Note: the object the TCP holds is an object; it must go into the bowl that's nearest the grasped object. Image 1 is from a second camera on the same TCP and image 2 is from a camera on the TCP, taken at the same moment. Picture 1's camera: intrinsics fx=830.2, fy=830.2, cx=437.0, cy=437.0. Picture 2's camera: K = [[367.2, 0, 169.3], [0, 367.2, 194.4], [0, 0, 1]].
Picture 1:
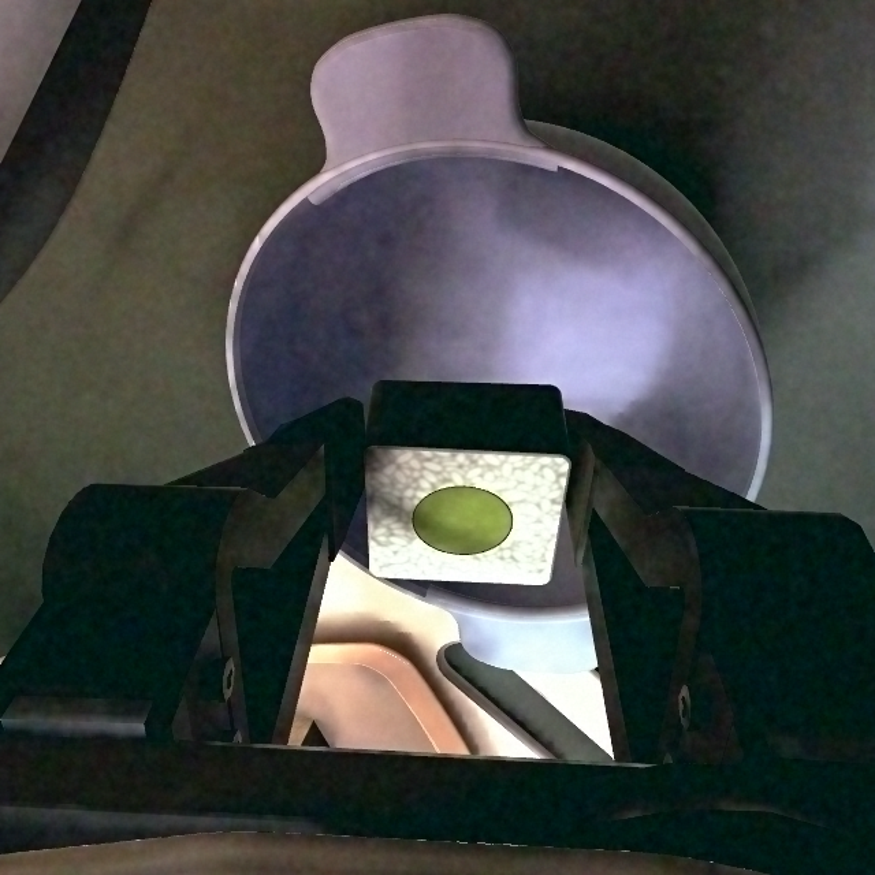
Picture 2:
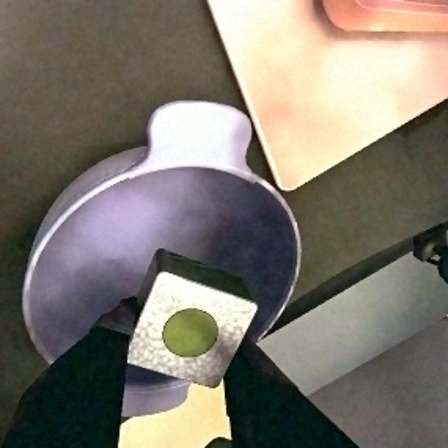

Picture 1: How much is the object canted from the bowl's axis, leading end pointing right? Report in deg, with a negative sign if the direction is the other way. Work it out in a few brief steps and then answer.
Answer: Leading end at (464, 447)
20 mm back along its center line: (463, 517)
If it were straight, that would be at (437, 505)
The difference has a component of 29.2 px right
At about 5.22 px/mm, that's 29.2 / 5.22 = 5.6 mm
Its back end leans asin(5.6 / 20) = 16° that way, so its leading end points left
Answer: -16

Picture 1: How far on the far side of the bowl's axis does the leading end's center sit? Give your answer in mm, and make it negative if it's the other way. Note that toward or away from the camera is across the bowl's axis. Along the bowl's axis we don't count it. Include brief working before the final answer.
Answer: Picture 1: leading end at (464, 447), bowl at (476, 421)
Picture 2: leading end at (183, 301), bowl at (174, 294)
Let g be the gap along the axis, d the offset away from picture 1's camera, and s the offset to the right in picture 1
s ≈ 0.2 mm
In picture 1 it looks 6.0 mm out along the axis: 0.59 g + 0.81 d = 6.0
In picture 2 it looks 3.6 mm out along the axis: 0.7 g - 0.37 d - 0.62 s = 3.6
Solving: g = 6.7 mm, d = 2.6 mm
Answer: 2.6
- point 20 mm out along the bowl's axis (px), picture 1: (450, 475)
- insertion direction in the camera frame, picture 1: [0.29, -0.54, 0.79]
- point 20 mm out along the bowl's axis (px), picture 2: (189, 330)
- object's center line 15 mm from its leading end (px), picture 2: (187, 322)
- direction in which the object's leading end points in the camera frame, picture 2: [-0.08, -0.25, 0.97]
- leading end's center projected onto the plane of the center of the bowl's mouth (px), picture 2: (178, 290)
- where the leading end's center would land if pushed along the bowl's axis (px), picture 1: (472, 430)
